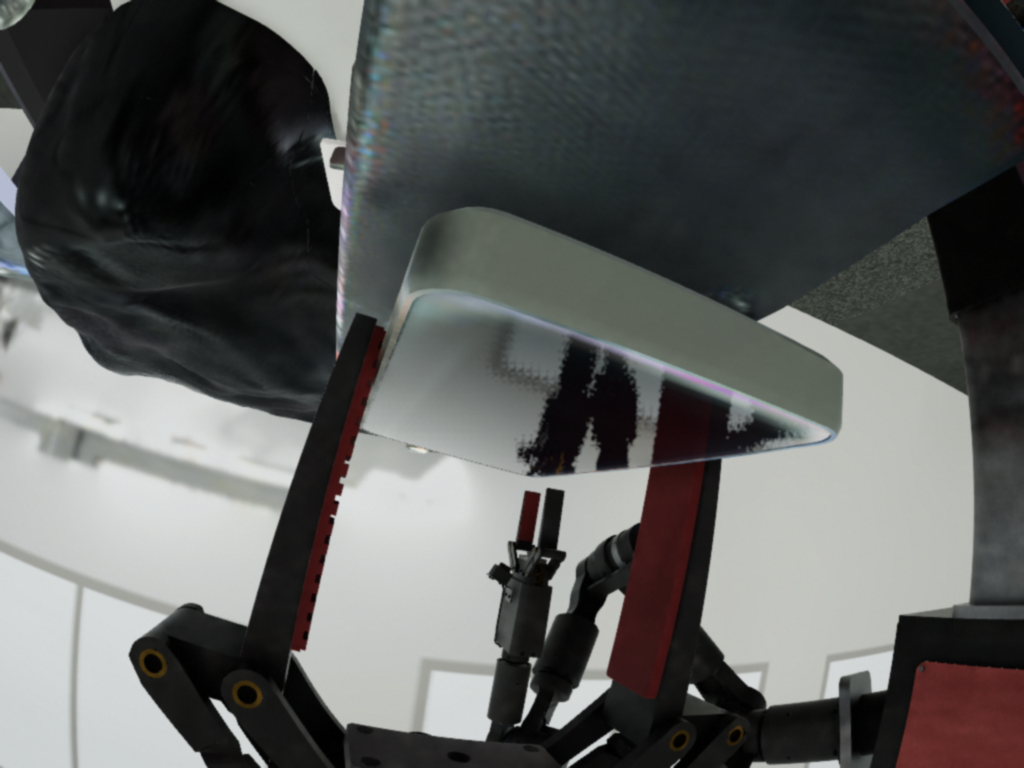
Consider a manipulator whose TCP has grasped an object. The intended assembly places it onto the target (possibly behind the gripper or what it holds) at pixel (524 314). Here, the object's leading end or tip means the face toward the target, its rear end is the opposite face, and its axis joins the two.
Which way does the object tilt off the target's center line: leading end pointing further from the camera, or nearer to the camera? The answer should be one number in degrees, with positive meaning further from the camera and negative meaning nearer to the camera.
-1

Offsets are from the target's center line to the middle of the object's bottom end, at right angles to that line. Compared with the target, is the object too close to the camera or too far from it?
Too close

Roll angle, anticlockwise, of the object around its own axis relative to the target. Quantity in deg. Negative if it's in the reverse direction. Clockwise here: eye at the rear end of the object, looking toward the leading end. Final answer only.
-1

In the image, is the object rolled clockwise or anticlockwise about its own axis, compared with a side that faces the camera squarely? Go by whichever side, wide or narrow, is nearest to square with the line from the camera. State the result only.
Clockwise
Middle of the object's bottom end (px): (520, 389)
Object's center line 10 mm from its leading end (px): (512, 423)
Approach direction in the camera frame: [0.15, -0.95, 0.29]
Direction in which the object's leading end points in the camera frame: [0.22, -0.94, 0.27]
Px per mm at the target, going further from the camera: 1.3
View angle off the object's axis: 74°

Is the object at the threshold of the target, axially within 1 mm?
No
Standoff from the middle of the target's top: 28.3 mm
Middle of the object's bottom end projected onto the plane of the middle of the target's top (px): (533, 299)
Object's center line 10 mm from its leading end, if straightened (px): (514, 423)
